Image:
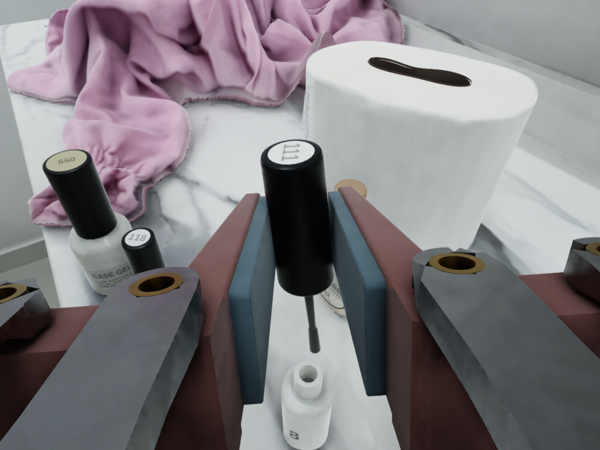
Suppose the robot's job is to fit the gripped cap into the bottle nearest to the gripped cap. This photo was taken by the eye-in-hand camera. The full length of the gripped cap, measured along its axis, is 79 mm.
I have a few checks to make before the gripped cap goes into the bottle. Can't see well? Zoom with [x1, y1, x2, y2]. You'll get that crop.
[250, 290, 360, 400]
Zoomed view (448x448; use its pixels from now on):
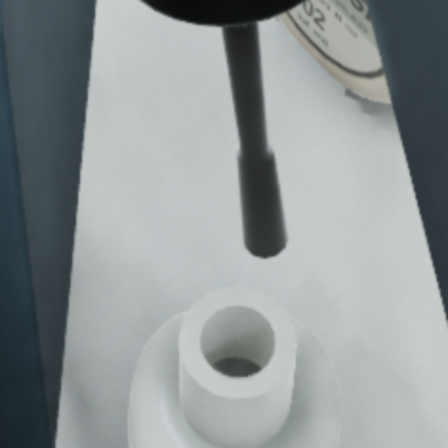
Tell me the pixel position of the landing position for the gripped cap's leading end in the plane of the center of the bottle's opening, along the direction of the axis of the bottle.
(259, 337)
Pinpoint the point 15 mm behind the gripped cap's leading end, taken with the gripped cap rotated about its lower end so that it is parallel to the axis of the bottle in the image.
(272, 141)
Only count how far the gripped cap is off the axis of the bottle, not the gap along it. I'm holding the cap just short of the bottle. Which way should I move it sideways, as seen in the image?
Left.
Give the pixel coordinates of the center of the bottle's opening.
(237, 341)
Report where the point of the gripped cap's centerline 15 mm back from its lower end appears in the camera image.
(252, 132)
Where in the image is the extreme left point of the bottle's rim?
(199, 338)
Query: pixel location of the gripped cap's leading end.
(265, 238)
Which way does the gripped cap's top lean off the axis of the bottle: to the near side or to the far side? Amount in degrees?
3 degrees to the far side
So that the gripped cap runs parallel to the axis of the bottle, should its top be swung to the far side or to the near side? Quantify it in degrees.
3 degrees to the near side
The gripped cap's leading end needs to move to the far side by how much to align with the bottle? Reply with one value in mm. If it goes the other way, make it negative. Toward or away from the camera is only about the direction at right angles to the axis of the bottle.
-0.5
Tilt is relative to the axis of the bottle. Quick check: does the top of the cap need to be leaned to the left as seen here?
No.
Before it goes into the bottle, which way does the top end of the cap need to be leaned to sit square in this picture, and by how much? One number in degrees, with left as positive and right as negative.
-6°
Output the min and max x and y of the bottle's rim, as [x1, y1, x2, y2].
[200, 305, 275, 377]
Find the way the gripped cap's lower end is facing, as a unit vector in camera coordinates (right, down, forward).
[0.09, 0.77, 0.63]
